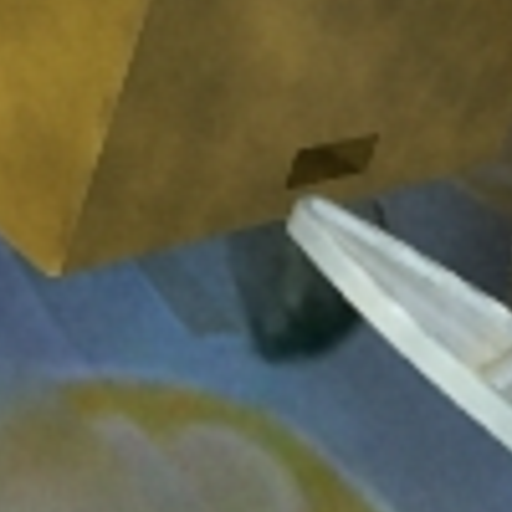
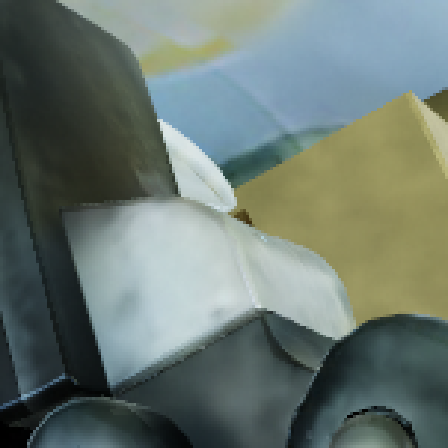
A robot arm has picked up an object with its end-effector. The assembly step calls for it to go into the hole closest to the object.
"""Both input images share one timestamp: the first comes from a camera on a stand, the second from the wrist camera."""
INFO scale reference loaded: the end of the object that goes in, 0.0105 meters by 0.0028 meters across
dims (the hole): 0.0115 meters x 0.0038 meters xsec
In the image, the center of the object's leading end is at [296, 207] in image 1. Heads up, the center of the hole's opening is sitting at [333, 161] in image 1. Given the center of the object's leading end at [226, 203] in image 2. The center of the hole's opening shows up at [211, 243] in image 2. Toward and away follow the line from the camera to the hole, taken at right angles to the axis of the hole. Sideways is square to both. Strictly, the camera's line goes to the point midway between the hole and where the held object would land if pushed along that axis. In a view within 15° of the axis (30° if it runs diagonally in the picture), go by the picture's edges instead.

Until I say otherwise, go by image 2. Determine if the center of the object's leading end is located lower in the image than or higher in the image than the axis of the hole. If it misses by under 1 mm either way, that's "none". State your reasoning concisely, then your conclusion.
Leading end at [226, 203], hole at [211, 243]
Gap along the axis ≈ 0.6 mm
Pushed straight in, it lands at [228, 204]
Its miss has a component of 42.9 px toward the top of the picture
Scale that way ≈ 8.36 px/mm
Offset = 42.9 / 8.36 = 5.1 mm
Final answer: higher
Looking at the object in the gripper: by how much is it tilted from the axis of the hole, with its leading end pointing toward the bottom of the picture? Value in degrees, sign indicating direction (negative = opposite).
0
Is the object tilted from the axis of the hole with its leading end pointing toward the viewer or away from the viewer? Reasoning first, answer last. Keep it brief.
If it were straight, the object would be seen about 30° from end-on
It's seen about 36° from end-on
Its back end leans 36 - 30 = 6° away from the viewer, so its leading end points toward the viewer
Final answer: toward
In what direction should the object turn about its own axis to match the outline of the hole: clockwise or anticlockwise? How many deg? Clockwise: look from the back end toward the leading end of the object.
1° clockwise
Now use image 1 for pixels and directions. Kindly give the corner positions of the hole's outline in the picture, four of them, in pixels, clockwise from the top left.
[297, 150], [380, 132], [366, 171], [282, 191]
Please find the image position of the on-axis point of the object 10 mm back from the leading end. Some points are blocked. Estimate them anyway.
[389, 280]
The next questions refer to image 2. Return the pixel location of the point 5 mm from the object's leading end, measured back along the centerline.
[203, 192]
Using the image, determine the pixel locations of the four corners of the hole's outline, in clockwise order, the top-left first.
[167, 250], [246, 207], [257, 235], [177, 278]
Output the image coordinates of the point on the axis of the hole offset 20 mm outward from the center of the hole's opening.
[121, 209]
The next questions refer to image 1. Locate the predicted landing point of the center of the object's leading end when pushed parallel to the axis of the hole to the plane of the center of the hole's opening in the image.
[291, 203]
